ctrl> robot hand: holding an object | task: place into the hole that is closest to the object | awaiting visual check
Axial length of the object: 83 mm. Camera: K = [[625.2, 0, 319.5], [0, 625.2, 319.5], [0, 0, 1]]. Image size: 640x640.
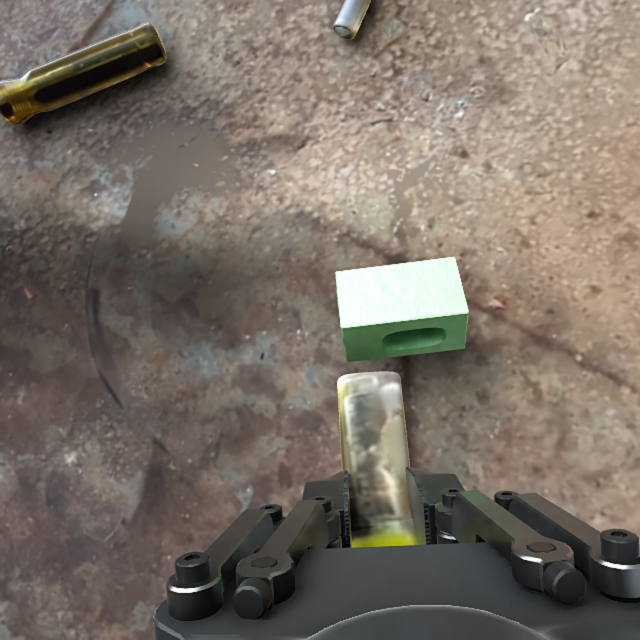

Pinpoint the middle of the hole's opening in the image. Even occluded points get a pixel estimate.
(413, 339)
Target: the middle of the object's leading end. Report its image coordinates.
(367, 377)
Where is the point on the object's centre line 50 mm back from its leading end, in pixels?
(380, 506)
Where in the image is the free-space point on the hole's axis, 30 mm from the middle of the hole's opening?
(426, 406)
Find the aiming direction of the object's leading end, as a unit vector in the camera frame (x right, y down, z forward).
[-0.05, -0.85, 0.52]
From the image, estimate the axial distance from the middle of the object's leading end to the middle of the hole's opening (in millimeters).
11 mm
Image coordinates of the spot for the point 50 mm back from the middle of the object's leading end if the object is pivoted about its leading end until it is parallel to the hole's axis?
(382, 501)
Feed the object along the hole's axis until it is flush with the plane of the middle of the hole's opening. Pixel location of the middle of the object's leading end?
(365, 353)
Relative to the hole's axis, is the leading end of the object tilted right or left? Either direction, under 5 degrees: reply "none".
none
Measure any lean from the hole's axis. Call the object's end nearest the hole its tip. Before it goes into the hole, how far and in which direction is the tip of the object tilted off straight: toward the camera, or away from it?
5.7° toward the camera
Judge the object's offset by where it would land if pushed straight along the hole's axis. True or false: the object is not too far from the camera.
False
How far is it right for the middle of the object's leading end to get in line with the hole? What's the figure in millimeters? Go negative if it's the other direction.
20
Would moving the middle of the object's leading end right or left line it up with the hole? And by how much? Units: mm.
right, 20 mm
